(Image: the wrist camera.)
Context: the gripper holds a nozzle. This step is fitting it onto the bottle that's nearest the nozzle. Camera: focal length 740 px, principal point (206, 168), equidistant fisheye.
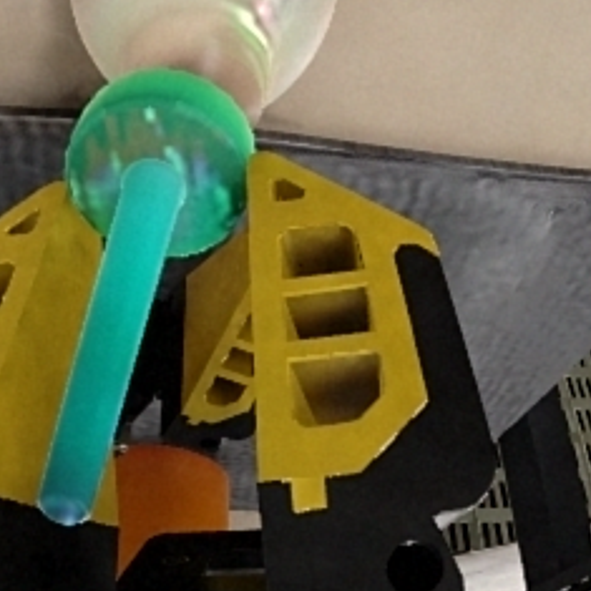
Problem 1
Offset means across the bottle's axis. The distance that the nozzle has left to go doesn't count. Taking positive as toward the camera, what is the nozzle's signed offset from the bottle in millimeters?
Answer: -7 mm
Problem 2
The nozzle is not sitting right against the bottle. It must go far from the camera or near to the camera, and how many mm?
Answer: Near to the camera, by 7 mm.
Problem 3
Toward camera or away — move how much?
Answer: 7 mm toward the camera.
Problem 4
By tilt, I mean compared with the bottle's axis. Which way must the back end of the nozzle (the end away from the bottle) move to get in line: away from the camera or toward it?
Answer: Away from the camera
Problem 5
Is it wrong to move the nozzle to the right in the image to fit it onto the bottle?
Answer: No
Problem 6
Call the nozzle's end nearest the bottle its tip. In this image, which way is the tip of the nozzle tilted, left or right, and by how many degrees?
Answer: Right, 6 degrees
